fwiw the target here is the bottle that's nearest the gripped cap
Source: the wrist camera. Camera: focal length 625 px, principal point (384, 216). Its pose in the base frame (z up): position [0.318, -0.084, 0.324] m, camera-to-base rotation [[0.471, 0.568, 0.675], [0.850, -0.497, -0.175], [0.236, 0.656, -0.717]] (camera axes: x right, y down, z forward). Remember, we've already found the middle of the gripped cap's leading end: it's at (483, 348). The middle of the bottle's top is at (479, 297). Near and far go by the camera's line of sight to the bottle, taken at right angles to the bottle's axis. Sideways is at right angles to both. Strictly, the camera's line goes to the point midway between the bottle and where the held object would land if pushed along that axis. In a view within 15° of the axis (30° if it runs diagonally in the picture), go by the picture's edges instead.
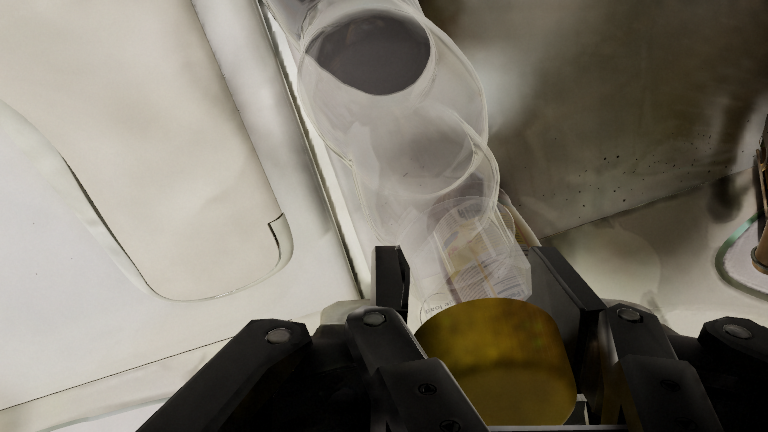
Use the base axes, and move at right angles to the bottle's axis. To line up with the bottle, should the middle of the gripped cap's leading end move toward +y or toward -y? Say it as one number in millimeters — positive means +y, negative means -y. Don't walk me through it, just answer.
3.8

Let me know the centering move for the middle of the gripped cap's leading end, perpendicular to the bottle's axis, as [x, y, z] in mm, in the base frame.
[1.4, 3.8, 0.0]

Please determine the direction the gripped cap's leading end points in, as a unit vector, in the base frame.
[0.13, 0.14, -0.98]

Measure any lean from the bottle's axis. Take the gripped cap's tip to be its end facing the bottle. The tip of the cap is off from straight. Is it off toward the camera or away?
away

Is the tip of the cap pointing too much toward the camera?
No

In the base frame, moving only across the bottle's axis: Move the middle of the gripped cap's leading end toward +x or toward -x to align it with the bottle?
+x

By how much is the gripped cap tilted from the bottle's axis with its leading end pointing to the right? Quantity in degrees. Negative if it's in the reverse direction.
9

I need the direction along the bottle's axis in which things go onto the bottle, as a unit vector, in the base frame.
[0.00, 0.00, -1.00]
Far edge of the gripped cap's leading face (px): (500, 389)
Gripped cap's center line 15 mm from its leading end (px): (495, 405)
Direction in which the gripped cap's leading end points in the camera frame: [-0.05, -0.64, 0.77]
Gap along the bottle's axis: 14.0 mm
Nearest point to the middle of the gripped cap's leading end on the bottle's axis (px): (500, 342)
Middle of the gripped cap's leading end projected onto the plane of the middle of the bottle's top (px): (463, 302)
